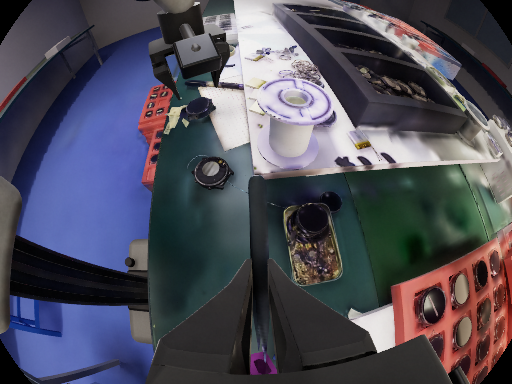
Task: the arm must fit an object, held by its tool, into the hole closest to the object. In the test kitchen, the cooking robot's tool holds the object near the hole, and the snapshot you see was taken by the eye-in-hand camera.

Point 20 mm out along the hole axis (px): (262,350)
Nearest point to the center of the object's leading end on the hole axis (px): (262,364)

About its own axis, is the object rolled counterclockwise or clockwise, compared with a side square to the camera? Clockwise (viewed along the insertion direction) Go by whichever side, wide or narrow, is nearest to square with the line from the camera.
Counterclockwise
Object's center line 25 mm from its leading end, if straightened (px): (261,335)
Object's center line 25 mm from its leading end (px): (261,338)

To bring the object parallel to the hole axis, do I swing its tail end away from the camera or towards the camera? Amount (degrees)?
7.5 degrees away

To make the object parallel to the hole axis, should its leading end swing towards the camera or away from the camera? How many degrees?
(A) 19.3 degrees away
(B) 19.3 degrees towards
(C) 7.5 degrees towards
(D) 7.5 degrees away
C
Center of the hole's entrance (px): (262,366)

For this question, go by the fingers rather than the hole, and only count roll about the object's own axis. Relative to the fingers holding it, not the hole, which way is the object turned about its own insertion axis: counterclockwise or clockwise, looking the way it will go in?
Counterclockwise

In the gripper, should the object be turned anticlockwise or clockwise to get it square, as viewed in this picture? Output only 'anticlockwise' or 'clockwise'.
clockwise

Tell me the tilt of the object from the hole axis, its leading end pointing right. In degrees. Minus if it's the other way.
+0.6
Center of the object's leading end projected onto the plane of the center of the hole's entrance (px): (261,357)

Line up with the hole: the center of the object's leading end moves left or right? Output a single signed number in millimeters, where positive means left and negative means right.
-0.3
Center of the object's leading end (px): (261,356)
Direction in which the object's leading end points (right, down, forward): [0.03, 0.99, 0.17]

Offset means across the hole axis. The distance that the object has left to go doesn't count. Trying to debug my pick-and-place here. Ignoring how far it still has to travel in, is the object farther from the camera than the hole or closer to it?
Farther

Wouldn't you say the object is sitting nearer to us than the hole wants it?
No
